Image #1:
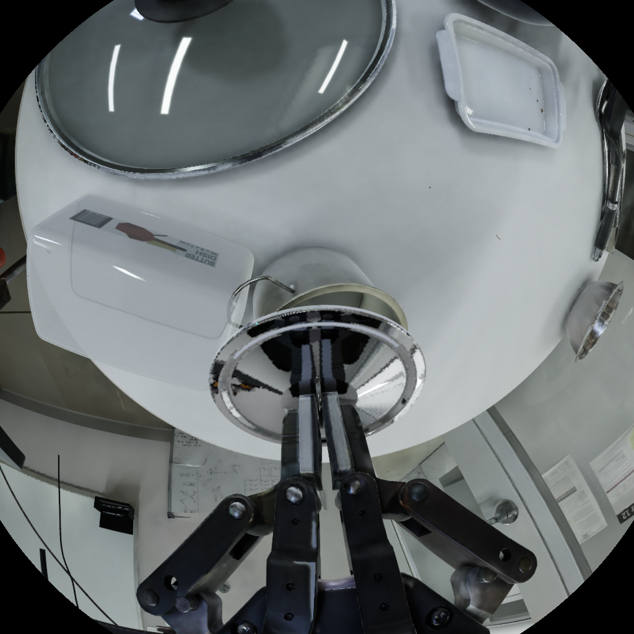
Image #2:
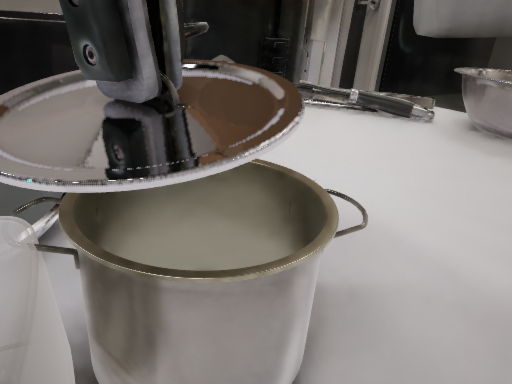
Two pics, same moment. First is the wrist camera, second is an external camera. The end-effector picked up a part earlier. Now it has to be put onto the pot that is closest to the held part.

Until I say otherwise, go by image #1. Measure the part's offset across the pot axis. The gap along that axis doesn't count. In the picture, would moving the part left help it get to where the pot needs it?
No
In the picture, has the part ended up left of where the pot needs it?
Yes
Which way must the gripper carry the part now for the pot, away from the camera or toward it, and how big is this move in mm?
Away from the camera, 15 mm.
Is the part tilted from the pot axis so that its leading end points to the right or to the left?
Right
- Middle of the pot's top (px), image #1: (333, 358)
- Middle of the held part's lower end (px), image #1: (319, 395)
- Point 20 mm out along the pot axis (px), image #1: (343, 384)
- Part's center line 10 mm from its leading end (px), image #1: (320, 413)
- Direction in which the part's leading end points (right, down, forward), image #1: [-0.06, -0.59, 0.81]
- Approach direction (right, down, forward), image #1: [-0.22, -0.57, 0.79]
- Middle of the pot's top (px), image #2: (205, 196)
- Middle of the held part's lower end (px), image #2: (146, 109)
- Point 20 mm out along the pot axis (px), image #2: (206, 144)
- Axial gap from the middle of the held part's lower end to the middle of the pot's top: 32 mm
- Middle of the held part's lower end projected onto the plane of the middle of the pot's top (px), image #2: (149, 200)
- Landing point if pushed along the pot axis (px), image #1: (305, 349)
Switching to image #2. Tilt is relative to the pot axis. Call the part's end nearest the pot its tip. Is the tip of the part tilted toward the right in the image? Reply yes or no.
yes
